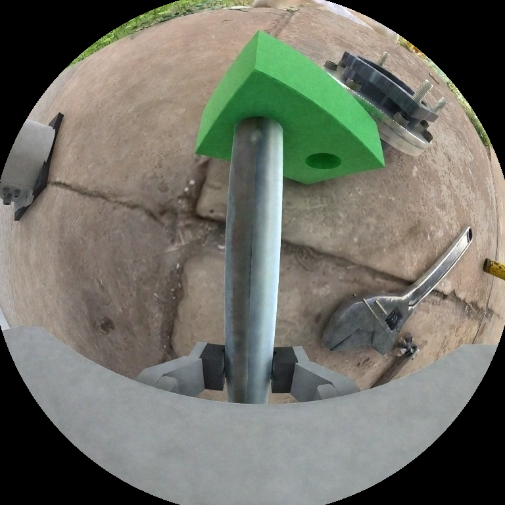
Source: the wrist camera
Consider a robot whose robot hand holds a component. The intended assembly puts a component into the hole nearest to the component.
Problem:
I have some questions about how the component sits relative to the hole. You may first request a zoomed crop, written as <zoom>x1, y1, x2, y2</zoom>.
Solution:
<zoom>150, 70, 390, 310</zoom>
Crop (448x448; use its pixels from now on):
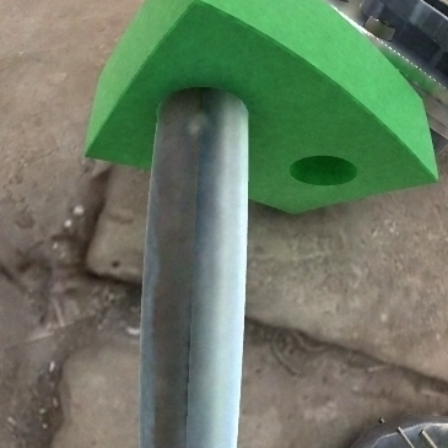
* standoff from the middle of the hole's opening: 1 mm
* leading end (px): [203, 111]
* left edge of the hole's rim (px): [156, 114]
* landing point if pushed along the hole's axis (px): [203, 109]

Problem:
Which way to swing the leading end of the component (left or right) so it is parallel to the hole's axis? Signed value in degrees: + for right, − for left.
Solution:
1
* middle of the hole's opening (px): [202, 115]
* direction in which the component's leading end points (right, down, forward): [0.04, -1.00, -0.05]

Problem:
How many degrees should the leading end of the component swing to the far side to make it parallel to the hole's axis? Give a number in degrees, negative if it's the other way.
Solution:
-1
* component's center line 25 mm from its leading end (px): [200, 202]

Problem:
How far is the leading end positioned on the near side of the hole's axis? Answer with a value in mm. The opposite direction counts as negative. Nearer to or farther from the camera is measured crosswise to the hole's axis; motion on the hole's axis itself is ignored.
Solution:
3

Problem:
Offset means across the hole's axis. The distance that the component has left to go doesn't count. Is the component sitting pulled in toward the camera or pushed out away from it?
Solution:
Pulled in toward the camera, 3 mm.
